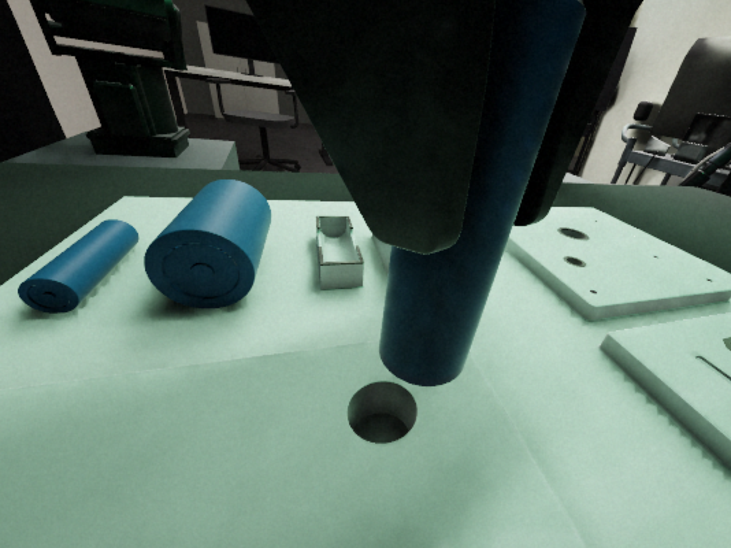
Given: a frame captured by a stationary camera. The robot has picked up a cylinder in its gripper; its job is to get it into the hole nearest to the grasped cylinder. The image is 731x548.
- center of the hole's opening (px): [382, 409]
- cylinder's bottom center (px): [422, 352]
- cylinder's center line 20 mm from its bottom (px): [444, 255]
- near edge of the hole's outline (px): [377, 443]
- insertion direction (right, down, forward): [-0.14, 0.84, 0.52]
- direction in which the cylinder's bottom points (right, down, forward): [-0.17, 0.83, 0.53]

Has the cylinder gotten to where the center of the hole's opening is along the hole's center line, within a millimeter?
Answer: no
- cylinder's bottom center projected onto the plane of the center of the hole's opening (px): [407, 438]
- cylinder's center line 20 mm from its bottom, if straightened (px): [439, 254]

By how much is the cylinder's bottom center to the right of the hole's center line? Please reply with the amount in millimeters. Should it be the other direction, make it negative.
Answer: 6.6

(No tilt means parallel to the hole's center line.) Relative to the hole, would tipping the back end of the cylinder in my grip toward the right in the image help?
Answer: No

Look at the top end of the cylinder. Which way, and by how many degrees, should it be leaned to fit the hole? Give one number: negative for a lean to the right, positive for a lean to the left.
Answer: +2.3°

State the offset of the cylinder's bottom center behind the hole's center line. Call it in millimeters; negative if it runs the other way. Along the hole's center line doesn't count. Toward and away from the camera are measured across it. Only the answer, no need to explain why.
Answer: -6.8
